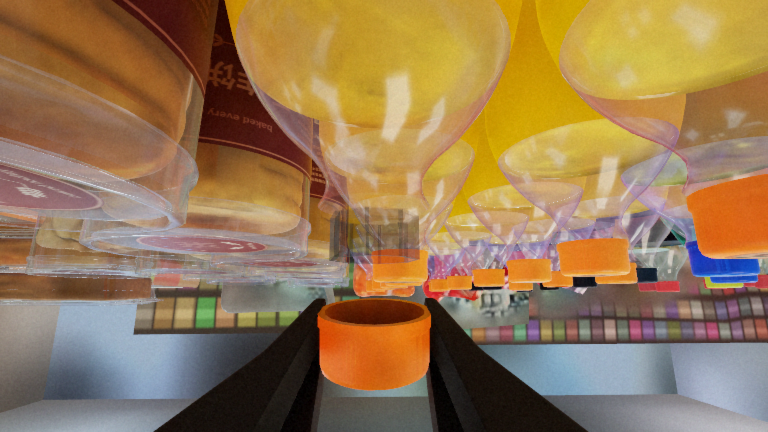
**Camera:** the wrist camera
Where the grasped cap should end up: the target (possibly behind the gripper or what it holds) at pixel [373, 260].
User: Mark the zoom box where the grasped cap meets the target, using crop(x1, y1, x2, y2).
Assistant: crop(270, 230, 440, 400)
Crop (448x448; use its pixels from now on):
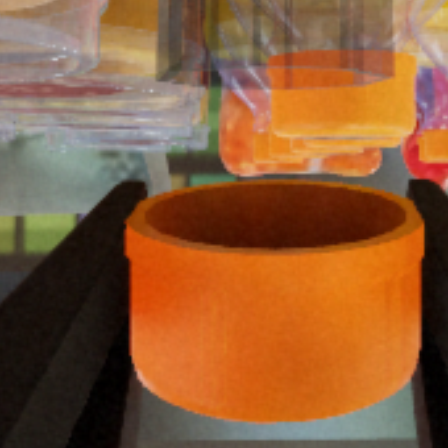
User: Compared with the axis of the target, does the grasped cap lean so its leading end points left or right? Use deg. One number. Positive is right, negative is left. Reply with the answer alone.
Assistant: 0
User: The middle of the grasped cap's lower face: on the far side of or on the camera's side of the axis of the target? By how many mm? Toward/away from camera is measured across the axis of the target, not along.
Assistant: Unclear from this view: probably between 9.0 mm to the camera's side and 3.0 mm to the far side. A closer look or another angle would help.
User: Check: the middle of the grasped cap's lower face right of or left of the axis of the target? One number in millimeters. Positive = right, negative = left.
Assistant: 0.4
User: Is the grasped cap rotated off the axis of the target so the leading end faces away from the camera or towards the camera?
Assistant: towards
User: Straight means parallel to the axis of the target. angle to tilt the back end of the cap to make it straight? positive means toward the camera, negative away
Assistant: +12°
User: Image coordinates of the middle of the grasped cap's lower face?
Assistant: [276, 211]
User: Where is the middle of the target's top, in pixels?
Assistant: [273, 79]
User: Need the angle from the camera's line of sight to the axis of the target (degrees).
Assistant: 84°
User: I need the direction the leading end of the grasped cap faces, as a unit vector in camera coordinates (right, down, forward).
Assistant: [0.00, -1.00, 0.01]
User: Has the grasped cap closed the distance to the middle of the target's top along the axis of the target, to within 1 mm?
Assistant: no
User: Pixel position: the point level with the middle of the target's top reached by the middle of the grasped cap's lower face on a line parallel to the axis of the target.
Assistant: [276, 79]
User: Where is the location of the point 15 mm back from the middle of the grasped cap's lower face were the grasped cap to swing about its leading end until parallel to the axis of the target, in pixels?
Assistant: [275, 362]
